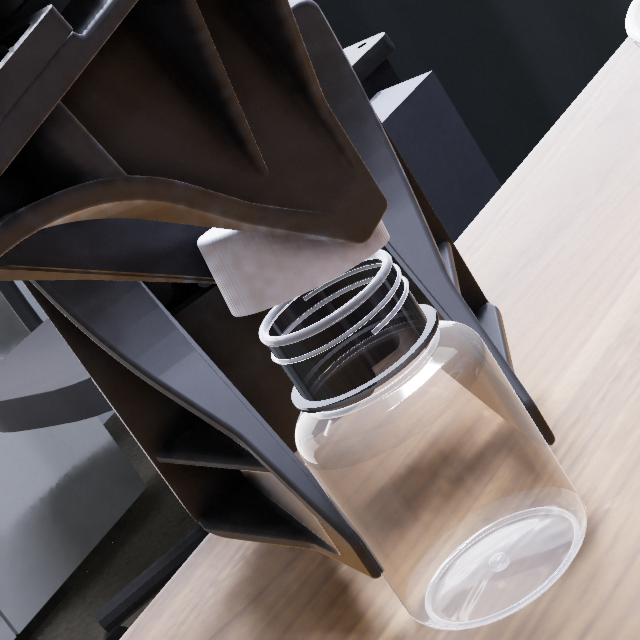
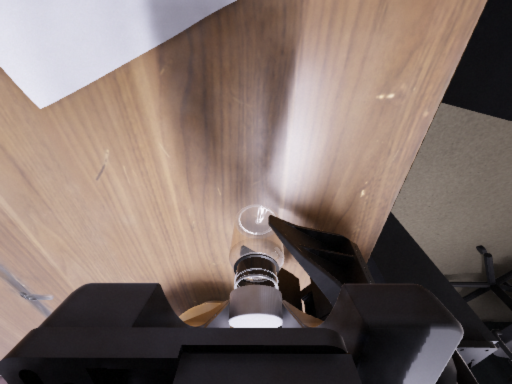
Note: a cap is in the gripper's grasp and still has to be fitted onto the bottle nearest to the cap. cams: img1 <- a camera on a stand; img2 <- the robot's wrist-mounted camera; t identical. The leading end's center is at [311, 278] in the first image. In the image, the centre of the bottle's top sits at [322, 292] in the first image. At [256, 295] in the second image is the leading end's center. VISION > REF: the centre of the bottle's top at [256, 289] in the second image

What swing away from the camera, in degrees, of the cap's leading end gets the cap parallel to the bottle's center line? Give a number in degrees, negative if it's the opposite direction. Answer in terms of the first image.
7.7
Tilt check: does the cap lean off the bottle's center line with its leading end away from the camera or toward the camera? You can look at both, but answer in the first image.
toward
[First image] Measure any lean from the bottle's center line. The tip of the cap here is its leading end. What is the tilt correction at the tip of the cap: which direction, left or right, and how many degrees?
Right, 6.4°
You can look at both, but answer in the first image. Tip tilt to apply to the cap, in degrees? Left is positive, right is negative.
-6.4°
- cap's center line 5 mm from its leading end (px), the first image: [300, 257]
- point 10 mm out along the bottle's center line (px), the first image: [297, 254]
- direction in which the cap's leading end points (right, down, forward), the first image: [0.44, 0.88, 0.17]
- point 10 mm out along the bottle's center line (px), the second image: [255, 303]
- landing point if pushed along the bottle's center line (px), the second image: [257, 290]
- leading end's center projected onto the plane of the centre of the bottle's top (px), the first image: [320, 292]
